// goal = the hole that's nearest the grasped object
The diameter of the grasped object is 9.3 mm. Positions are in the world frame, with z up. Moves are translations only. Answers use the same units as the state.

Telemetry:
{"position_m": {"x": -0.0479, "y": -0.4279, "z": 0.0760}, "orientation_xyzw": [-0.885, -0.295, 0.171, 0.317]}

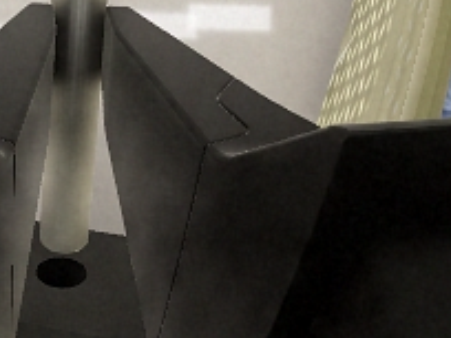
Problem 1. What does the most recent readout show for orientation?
[-0.885, -0.295, 0.171, 0.317]
